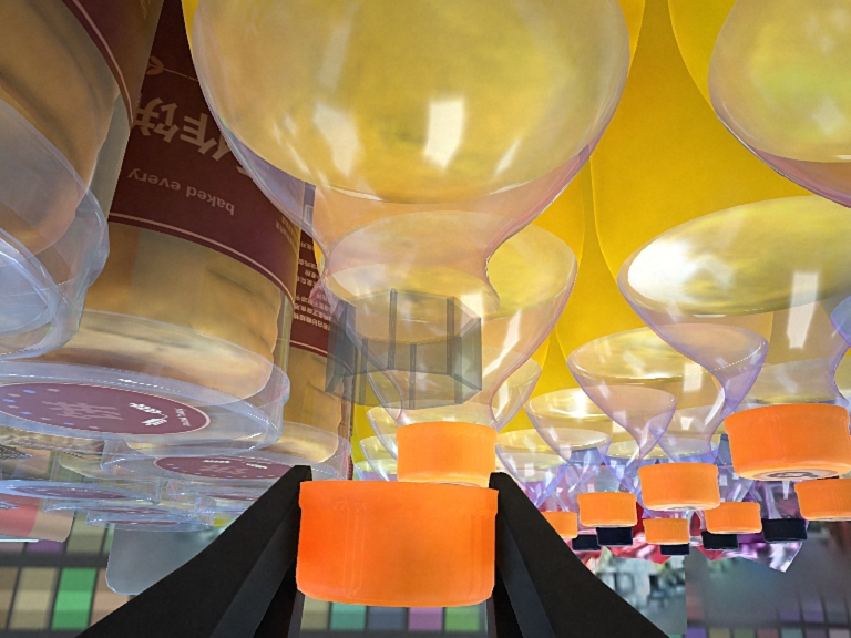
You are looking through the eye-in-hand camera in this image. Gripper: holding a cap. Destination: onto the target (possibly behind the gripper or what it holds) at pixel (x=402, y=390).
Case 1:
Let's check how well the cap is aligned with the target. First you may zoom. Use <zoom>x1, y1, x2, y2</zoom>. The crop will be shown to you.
<zoom>230, 258, 610, 638</zoom>
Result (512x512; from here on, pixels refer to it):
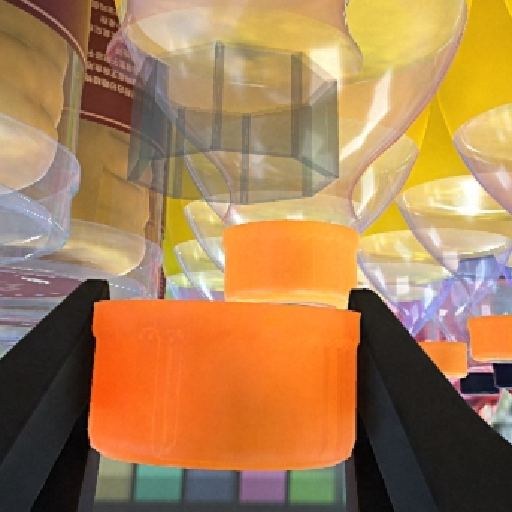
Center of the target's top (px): x=231, y=178
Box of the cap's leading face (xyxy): [93, 299, 361, 318]
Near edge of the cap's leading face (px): x=228, y=300
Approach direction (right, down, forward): [0.02, -0.93, 0.37]
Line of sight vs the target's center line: 75°
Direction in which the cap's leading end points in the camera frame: [0.04, -0.95, 0.30]
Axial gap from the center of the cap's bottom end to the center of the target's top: 15 mm
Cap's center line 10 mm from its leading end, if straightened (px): x=225, y=399
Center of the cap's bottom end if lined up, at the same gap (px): x=227, y=307
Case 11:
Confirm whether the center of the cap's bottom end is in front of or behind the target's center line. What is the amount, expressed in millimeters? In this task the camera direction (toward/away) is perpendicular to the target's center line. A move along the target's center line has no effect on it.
2 mm behind
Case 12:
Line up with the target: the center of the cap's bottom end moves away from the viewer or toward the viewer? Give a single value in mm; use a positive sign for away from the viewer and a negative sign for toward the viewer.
-2
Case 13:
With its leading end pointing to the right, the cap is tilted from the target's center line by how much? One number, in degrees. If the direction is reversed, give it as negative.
1
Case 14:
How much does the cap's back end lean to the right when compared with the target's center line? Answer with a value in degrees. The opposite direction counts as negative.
-1
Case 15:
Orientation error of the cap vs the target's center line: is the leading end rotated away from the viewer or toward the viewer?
Toward
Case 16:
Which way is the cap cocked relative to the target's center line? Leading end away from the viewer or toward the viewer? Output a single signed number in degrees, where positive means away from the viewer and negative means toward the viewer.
-4
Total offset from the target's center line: 2 mm
